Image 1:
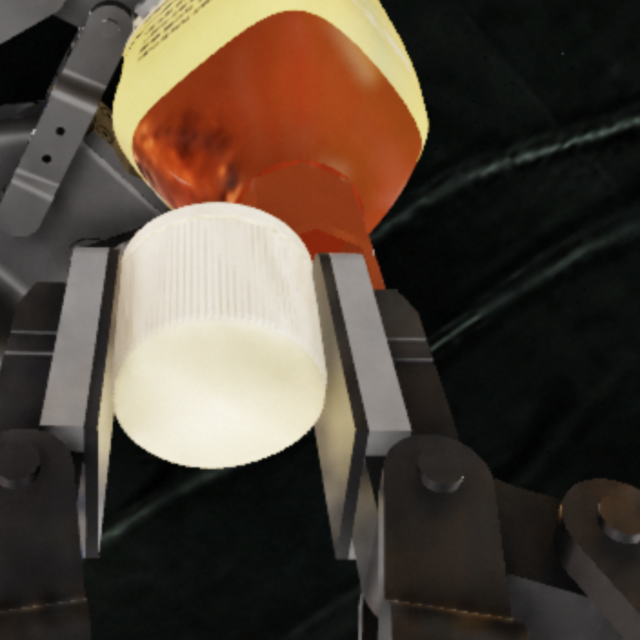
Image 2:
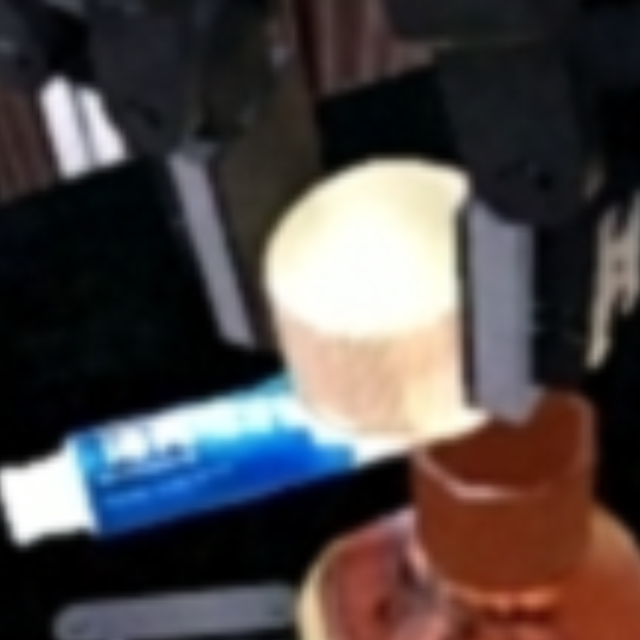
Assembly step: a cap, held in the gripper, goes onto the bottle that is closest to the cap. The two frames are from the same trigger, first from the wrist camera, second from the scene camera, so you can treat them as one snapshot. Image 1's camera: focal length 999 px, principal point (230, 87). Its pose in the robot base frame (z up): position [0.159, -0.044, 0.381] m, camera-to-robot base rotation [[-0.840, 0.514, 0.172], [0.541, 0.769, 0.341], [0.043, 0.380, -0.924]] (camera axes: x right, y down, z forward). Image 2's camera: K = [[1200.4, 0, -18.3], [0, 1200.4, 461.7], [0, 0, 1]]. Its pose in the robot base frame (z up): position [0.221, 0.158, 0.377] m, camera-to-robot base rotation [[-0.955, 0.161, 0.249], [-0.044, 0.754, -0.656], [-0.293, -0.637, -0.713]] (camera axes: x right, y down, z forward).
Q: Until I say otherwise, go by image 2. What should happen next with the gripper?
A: Swing the cap's back end 3.8 degrees right and 7.4 degrees to the far side, pivoting on its leading end. Shift the cap 12.5 mm right and 10.5 mm to the near side. Then guide it straight on.
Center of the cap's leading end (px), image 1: (217, 276)
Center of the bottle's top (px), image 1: (311, 287)
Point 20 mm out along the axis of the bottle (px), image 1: (327, 364)
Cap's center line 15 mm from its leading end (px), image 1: (219, 346)
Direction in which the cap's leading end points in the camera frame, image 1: [-0.03, -0.51, 0.86]
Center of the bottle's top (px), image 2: (500, 431)
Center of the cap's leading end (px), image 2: (403, 361)
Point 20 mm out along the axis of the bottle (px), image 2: (503, 326)
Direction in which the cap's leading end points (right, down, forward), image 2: [0.38, 0.53, 0.76]
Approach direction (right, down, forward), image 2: [0.29, 0.64, 0.71]
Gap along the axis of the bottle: 3.8 mm
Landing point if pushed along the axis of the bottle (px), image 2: (404, 379)
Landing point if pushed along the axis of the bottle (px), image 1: (216, 263)
